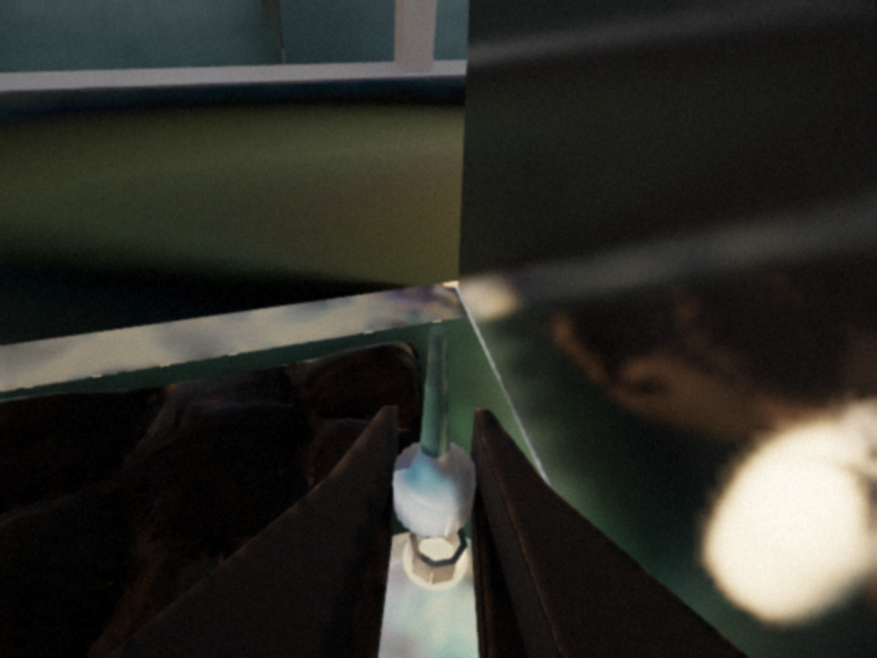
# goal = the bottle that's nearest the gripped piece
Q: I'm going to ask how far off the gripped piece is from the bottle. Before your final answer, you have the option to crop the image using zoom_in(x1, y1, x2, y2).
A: zoom_in(290, 330, 580, 620)
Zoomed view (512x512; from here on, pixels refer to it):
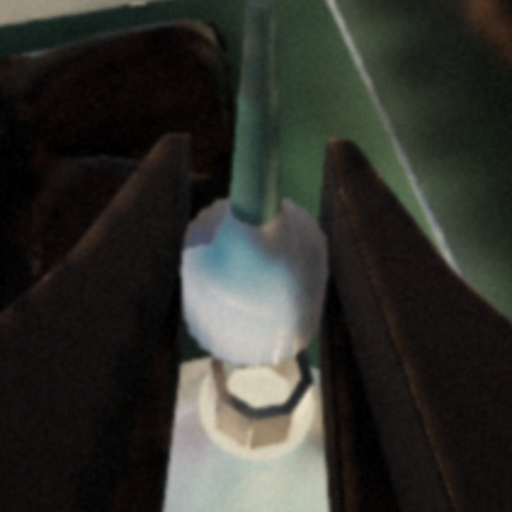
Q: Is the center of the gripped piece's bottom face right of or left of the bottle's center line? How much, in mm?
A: 2.1 mm left
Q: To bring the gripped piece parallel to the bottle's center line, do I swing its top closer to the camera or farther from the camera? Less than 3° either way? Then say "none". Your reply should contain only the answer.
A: none
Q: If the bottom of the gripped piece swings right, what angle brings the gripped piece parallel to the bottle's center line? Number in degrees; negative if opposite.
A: -3
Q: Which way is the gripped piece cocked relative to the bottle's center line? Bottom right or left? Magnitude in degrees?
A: 3° right
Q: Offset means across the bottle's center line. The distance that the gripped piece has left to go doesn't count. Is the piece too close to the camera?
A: No.
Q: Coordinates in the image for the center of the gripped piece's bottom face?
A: [253, 301]
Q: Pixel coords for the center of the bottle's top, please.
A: [261, 370]
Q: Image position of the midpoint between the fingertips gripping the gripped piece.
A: [256, 177]
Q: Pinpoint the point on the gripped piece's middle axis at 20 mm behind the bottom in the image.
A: [255, 194]
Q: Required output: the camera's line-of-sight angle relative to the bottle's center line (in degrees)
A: 28
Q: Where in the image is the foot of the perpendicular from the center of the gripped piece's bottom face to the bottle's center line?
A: [270, 316]
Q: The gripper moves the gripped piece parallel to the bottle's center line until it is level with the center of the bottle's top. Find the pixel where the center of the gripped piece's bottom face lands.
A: [245, 356]
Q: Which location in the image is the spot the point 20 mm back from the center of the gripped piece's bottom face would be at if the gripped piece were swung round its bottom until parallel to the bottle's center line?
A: [268, 193]
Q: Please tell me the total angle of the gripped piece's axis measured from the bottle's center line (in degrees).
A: 4
